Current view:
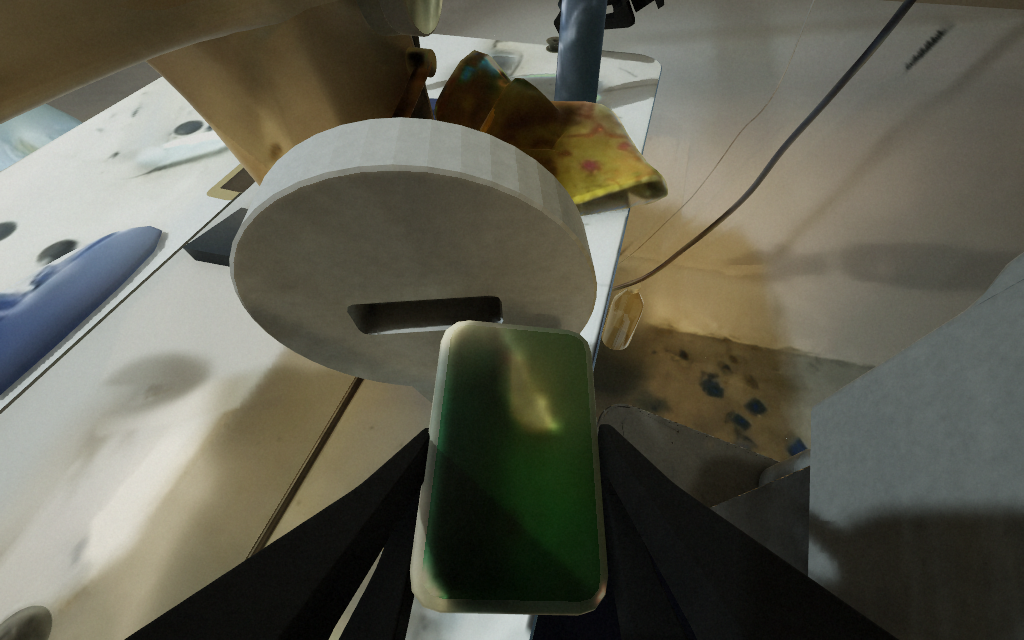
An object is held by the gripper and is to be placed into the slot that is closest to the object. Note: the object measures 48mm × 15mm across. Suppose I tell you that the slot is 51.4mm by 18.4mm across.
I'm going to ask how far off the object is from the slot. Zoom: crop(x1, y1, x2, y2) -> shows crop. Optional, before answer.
crop(230, 110, 760, 640)
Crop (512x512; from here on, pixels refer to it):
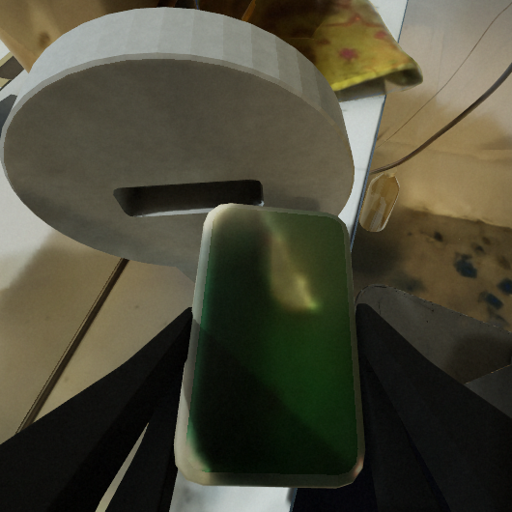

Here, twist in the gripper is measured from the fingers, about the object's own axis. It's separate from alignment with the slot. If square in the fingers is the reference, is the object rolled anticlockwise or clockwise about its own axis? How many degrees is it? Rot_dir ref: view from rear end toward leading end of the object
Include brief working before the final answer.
Across its leading end, its midline runs from (217,209) to (334,220)
Square in the fingers, that would run from (217,213) to (335,216)
So it's rolled about 9° clockwise
Final answer: Clockwise, 9°

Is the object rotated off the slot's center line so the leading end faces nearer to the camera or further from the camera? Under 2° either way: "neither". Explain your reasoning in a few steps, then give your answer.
Leading end at (276,214)
50 mm back along its center line: (271,372)
If it were straight, that would be at (288,369)
The difference has a component of 3.9 px further from the camera
At about 0.82 px/mm, that's 3.9 / 0.82 = 4.8 mm
Its rear end leans asin(4.8 / 50) = 6° that way, so its leading end points nearer to the camera
Final answer: Nearer

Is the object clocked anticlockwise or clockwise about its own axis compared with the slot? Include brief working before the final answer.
Across its leading end, its midline runs from (217,209) to (334,220)
Matched to the slot, that would run from (218,213) to (336,215)
So it's rolled about 10° clockwise
Final answer: Clockwise

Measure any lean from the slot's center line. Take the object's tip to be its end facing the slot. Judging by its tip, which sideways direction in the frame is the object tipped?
Right

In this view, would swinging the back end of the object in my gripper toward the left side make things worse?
Yes

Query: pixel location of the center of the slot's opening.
(191,199)

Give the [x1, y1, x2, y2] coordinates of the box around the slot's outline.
[109, 178, 264, 217]

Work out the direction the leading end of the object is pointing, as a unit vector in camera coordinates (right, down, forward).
[0.03, -0.87, 0.49]

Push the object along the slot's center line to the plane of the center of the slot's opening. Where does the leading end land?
(275,194)

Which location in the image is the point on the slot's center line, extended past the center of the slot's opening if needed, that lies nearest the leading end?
(189,219)

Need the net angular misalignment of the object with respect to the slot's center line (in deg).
7°
